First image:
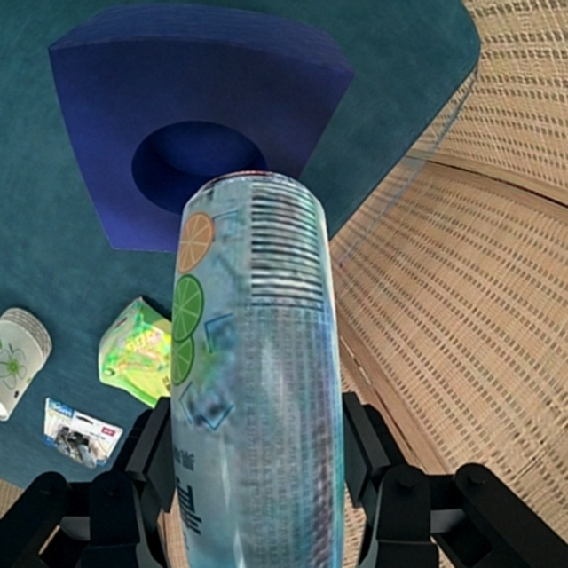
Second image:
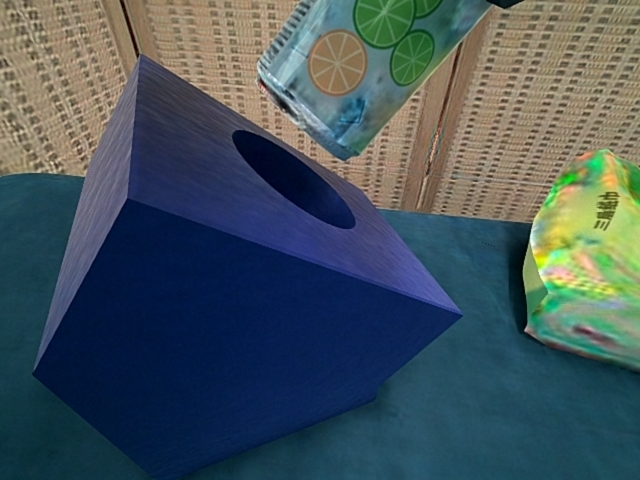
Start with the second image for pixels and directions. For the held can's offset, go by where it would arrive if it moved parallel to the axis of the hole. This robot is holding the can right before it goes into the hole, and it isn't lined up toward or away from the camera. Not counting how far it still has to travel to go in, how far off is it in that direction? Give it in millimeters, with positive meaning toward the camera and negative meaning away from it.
-20.7 mm
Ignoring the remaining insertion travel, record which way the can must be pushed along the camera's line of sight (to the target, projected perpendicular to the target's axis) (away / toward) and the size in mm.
Toward, 20.7 mm
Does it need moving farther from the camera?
No.
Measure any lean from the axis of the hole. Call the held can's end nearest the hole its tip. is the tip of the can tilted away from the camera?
no
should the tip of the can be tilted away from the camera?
yes
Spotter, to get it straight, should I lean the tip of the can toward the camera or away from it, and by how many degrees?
Away from the camera, 2°
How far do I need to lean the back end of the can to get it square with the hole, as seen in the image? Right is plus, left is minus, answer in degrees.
-3°
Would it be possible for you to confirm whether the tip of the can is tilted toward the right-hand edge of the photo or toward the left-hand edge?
It is tilted toward the left-hand edge.
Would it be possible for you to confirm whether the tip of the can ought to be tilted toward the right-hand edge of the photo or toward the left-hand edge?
It ought to be tilted toward the right-hand edge.
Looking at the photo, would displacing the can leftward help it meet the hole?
No
